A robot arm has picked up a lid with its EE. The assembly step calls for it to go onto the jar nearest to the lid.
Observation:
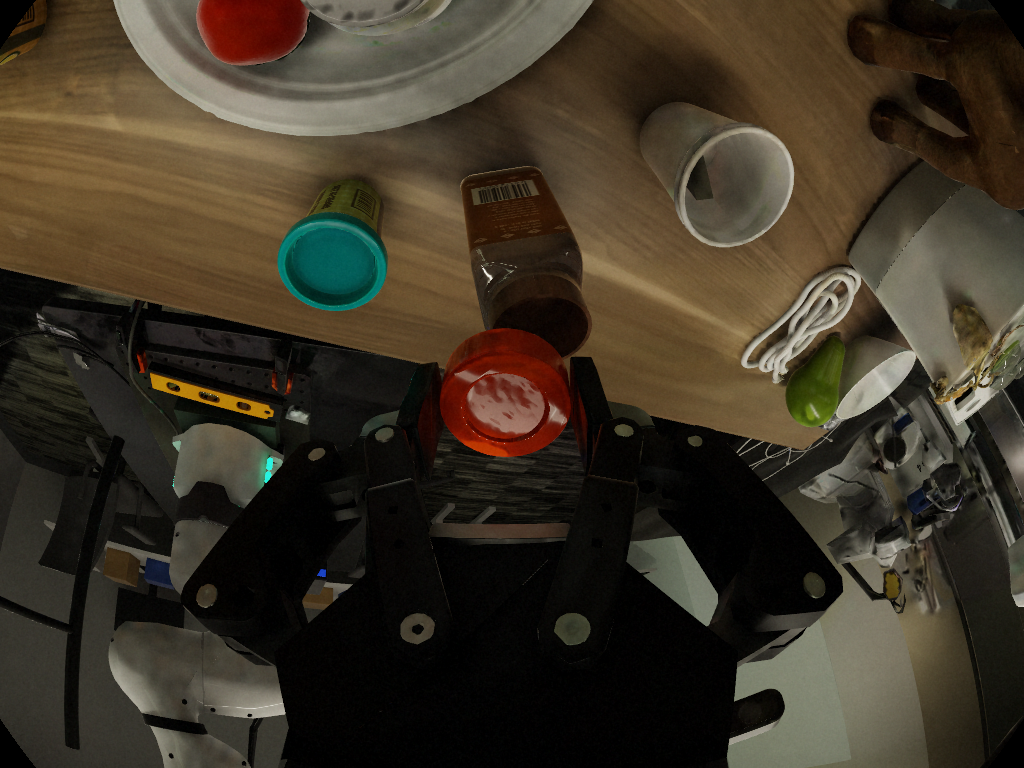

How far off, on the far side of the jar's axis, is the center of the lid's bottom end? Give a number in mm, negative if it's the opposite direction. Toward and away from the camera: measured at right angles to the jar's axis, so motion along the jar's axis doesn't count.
7.3
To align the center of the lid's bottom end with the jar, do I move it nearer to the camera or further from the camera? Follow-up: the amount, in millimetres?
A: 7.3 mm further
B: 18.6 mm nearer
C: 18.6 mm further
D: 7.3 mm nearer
D
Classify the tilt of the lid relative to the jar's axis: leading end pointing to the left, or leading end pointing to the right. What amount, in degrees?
right, 5°
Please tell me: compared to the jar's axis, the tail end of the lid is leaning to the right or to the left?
left
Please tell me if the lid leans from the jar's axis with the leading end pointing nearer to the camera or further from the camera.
further
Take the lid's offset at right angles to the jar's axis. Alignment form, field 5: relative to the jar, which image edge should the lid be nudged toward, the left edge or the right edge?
Right edge
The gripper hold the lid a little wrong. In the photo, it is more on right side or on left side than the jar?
Left side
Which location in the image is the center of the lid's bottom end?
[506, 384]
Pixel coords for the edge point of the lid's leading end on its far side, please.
[516, 431]
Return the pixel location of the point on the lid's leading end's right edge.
[568, 373]
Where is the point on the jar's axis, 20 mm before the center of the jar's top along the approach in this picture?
[554, 375]
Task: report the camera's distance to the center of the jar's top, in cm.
15.2 cm
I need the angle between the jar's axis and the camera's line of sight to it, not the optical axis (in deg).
47°
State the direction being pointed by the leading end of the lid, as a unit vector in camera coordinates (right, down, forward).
[0.01, -0.54, 0.84]
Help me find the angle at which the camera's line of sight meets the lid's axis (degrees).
33°
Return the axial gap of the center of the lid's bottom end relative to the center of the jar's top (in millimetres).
13.3 mm
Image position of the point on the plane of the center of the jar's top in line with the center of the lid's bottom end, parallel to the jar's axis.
[501, 356]
